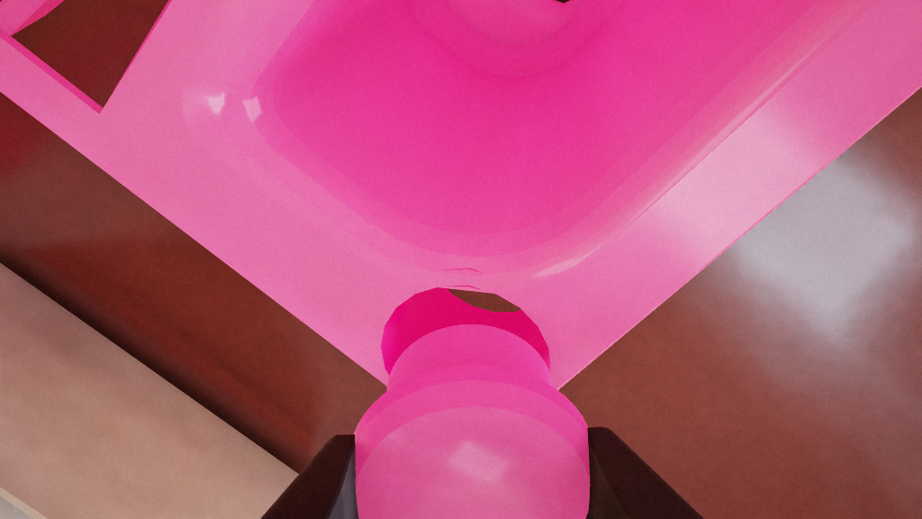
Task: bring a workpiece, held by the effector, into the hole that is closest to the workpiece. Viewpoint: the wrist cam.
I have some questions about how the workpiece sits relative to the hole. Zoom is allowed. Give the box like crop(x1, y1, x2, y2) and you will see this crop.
crop(270, 80, 690, 500)
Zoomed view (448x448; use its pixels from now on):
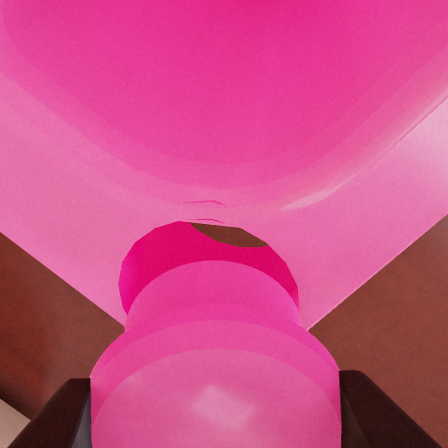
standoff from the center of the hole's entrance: 7.8 mm
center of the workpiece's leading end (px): (213, 334)
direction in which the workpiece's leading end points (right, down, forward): [-0.01, -0.49, 0.87]
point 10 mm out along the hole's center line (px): (193, 342)
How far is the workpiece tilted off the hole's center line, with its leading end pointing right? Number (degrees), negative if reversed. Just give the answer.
-11
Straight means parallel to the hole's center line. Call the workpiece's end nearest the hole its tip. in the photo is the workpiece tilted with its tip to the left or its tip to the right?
left
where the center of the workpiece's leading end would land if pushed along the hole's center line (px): (223, 298)
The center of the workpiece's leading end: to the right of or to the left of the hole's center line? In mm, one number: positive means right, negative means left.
2.0
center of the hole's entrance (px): (208, 295)
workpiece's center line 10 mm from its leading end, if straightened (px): (198, 385)
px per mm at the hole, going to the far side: 6.2
